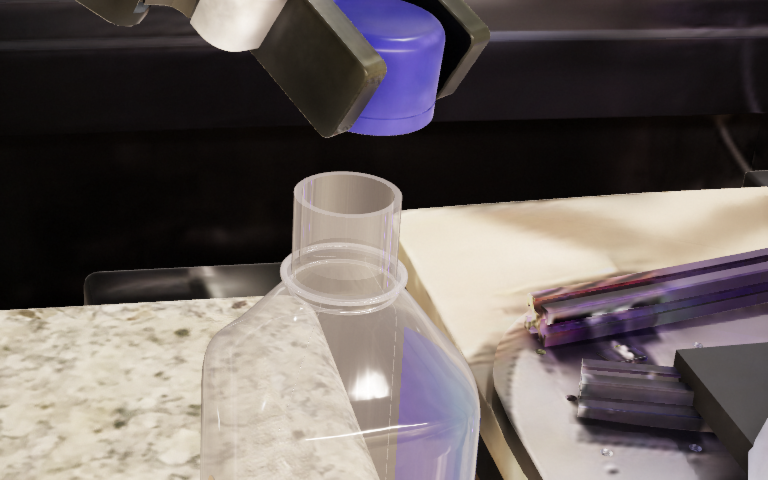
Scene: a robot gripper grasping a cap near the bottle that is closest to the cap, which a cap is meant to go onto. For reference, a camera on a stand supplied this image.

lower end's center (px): (367, 107)
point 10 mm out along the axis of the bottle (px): (350, 154)
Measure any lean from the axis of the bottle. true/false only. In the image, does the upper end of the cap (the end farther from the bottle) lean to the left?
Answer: false
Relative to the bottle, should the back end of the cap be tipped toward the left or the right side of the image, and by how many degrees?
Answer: Toward the left side, 3 degrees
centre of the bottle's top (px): (348, 193)
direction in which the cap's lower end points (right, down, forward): [-0.12, 0.86, 0.49]
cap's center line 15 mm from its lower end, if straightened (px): (371, 44)
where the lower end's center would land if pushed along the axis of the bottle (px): (362, 191)
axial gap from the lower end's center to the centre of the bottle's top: 0.0211 m
